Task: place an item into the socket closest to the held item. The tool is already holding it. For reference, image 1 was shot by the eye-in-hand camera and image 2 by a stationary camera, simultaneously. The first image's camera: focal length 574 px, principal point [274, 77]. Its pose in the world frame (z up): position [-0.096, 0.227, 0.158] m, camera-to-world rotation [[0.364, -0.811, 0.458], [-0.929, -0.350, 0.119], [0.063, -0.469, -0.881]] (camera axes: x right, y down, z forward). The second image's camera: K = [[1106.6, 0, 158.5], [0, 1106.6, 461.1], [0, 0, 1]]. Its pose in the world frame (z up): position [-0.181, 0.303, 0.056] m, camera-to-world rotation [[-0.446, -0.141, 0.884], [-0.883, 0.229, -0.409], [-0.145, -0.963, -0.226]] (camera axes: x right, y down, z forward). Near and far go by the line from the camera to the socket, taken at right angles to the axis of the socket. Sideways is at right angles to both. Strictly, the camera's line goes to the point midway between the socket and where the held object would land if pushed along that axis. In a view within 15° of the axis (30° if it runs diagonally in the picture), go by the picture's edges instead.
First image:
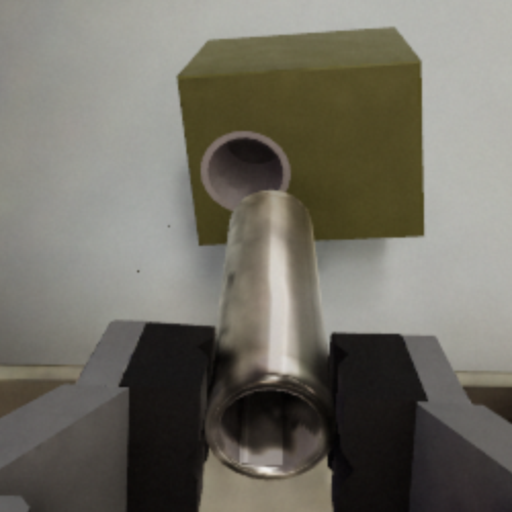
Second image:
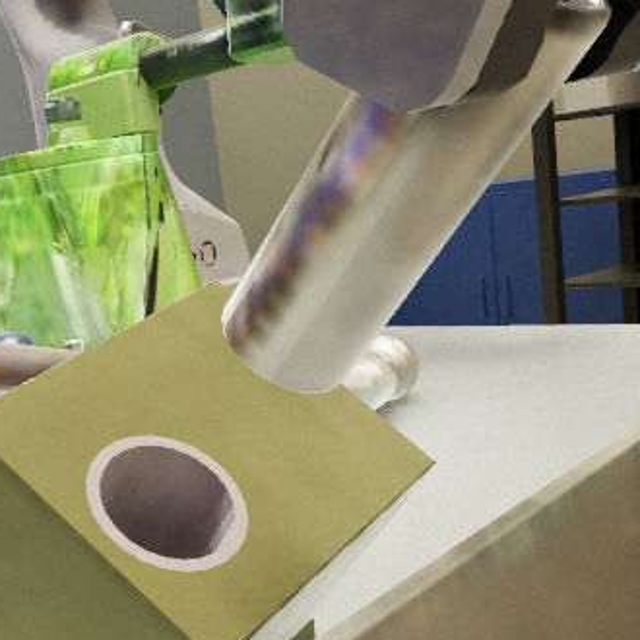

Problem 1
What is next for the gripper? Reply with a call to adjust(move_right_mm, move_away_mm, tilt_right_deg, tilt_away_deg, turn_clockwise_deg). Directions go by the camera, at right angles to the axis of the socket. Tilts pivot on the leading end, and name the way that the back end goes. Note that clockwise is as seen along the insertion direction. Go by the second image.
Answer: adjust(-3.0, -7.7, -3, -3, 0)
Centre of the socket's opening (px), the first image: [245, 172]
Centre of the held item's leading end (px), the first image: [270, 224]
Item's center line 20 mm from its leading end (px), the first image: [270, 285]
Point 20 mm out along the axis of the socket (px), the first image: [235, 211]
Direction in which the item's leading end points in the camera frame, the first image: [0.00, -0.29, 0.96]
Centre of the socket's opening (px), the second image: [168, 500]
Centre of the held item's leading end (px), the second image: [283, 345]
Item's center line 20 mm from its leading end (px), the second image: [368, 216]
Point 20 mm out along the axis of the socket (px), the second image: [224, 399]
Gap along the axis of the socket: 25.7 mm
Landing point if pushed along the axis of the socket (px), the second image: [207, 476]
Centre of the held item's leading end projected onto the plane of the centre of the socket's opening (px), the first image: [277, 173]
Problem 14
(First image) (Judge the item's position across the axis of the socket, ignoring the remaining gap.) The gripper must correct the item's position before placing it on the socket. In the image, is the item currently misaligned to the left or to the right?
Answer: To the right
